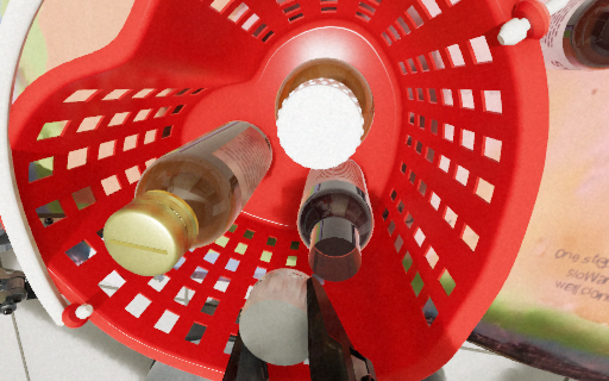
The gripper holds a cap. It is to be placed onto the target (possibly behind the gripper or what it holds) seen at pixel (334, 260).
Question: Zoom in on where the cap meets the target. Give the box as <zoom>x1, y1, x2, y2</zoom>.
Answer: <zoom>150, 140, 380, 370</zoom>
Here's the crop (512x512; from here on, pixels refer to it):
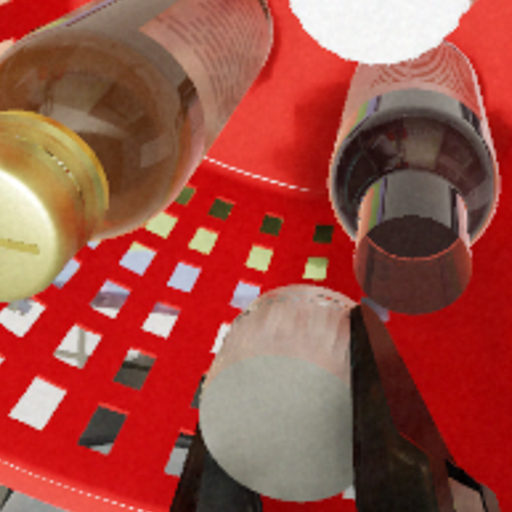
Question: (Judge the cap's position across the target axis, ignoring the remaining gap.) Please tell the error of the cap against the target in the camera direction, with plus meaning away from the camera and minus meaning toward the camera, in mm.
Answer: +13 mm
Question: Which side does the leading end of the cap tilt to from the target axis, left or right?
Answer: right
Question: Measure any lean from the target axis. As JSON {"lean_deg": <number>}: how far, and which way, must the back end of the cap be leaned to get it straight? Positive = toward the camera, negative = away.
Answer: {"lean_deg": -4}
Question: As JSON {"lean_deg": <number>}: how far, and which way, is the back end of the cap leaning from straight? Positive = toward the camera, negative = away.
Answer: {"lean_deg": 4}
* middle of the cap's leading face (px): [309, 353]
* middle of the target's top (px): [412, 266]
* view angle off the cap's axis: 39°
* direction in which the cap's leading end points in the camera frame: [0.16, -0.30, 0.94]
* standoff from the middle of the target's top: 14 mm
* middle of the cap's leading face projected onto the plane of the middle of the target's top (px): [319, 307]
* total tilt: 6°
